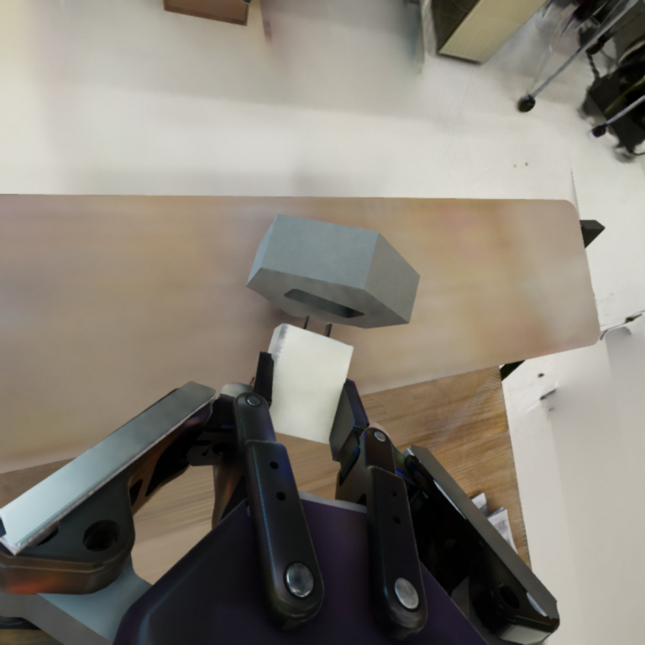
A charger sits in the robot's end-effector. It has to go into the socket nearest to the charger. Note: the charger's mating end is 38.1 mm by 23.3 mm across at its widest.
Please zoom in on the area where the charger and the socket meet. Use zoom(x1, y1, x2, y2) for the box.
zoom(180, 290, 400, 510)
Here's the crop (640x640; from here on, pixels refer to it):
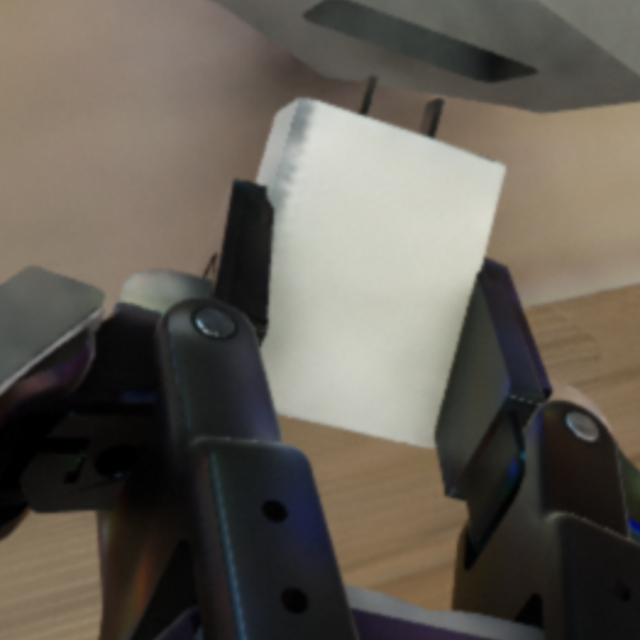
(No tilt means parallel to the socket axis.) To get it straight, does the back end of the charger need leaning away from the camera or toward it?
Away from the camera
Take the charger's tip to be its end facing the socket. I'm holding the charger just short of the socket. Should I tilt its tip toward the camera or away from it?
Toward the camera.
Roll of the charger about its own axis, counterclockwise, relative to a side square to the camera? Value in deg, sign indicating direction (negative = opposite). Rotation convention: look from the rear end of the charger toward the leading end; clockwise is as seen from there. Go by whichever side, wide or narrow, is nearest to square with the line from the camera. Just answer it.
-16
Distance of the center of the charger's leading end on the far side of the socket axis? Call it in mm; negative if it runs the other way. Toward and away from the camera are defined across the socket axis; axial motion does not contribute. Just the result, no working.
3.6
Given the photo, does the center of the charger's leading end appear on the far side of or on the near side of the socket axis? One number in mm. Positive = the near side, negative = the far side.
-3.6
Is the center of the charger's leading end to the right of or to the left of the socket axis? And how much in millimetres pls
left, 0.3 mm
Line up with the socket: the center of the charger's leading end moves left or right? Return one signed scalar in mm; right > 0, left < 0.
0.3
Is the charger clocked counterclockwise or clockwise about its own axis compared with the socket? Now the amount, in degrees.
counterclockwise, 2°
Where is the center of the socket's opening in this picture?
[417, 43]
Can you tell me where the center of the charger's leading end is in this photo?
[403, 89]
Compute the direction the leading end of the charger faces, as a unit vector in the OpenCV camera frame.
[0.25, -0.94, 0.23]
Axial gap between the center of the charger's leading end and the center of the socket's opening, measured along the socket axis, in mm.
7.8 mm
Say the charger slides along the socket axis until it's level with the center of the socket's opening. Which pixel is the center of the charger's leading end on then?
[414, 47]
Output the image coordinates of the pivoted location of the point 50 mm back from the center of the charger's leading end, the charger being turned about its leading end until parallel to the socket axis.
[324, 373]
